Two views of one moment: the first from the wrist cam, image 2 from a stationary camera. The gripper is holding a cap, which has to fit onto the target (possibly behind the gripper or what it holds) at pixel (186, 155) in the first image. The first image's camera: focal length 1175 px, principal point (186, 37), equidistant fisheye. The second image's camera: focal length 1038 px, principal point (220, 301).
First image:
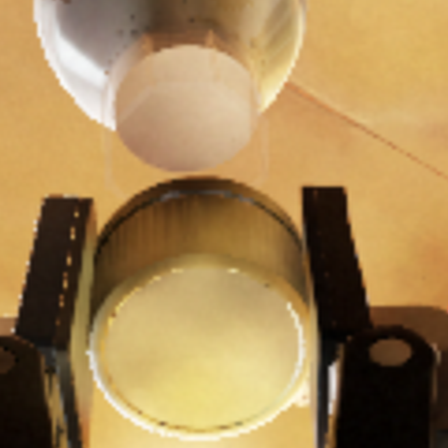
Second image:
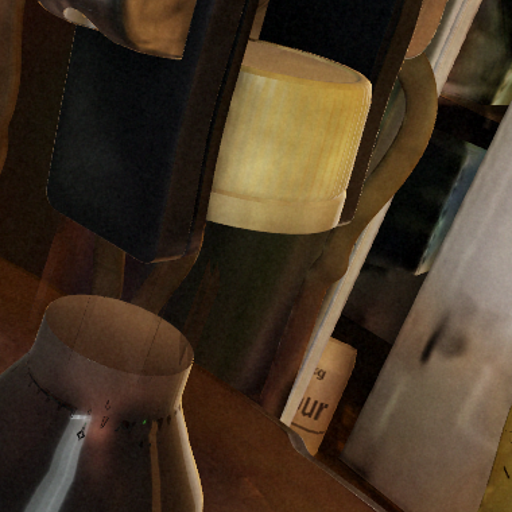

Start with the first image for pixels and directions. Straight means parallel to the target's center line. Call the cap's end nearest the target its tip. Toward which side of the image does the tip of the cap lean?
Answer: Right

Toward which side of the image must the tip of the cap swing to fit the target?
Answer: Left

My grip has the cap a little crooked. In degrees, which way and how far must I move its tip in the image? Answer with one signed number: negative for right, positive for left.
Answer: 2.6°

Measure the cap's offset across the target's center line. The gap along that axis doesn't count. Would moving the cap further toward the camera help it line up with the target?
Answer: Yes

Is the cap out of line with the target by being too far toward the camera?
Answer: No

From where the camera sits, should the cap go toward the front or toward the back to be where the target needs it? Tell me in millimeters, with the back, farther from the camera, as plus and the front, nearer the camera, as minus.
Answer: -11.5 mm

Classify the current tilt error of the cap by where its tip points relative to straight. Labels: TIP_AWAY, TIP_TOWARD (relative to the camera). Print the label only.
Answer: TIP_AWAY
